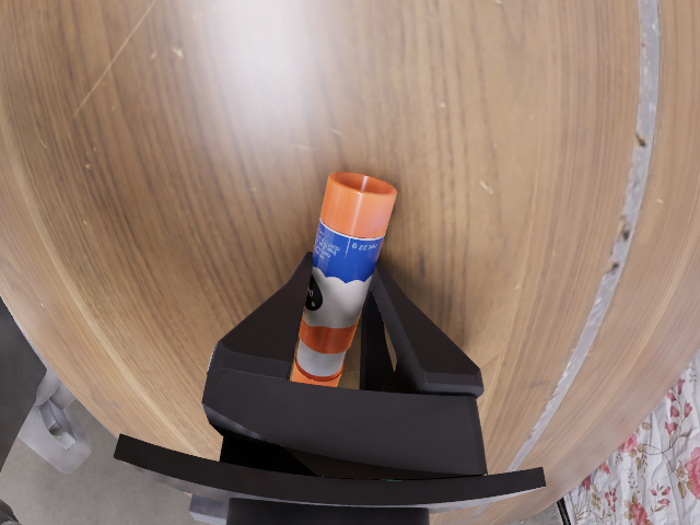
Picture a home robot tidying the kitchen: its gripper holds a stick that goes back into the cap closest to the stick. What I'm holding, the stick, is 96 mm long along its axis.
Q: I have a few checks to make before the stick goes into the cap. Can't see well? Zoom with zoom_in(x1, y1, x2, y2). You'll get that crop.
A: zoom_in(190, 190, 460, 460)
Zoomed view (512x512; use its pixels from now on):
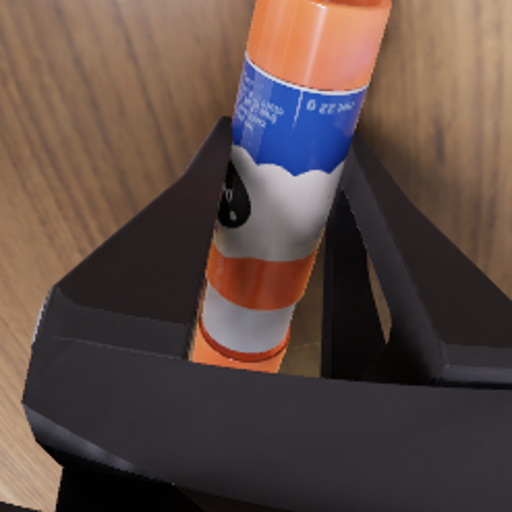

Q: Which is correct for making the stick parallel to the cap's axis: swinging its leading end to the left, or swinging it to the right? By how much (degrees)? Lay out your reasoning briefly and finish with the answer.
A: Leading end at (245, 320)
50 mm back along its center line: (280, 174)
If it were straight, that would be at (281, 180)
The difference has a component of 2.5 px to the left
At about 4.34 px/mm, that's 2.5 / 4.34 = 0.6 mm
Its rear end leans asin(0.6 / 50) = 1° that way, so its leading end points to the right
Answer: 1° left

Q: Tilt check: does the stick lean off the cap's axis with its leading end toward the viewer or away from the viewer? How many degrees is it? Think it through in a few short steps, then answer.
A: If it were straight, the stick would be seen about 41° from end-on
It's seen about 44° from end-on
Its rear end leans 44 - 41 = 3° away from the viewer, so its leading end points toward the viewer
Answer: 3° toward

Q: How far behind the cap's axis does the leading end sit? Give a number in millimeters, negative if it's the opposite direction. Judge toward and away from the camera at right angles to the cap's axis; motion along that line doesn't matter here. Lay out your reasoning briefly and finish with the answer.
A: Leading end at (245, 320), cap at (244, 325)
Gap along the axis ≈ 7.2 mm
Pushed straight in, it lands at (240, 336)
Its miss has a component of 11.2 px toward the viewer
Scale that way ≈ 2.6 px/mm
Offset = 11.2 / 2.6 = 4.3 mm
Answer: -4.3
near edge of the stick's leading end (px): (236, 351)
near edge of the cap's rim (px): (236, 358)
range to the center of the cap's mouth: 18.6 cm
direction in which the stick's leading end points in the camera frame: [-0.22, 0.85, 0.48]
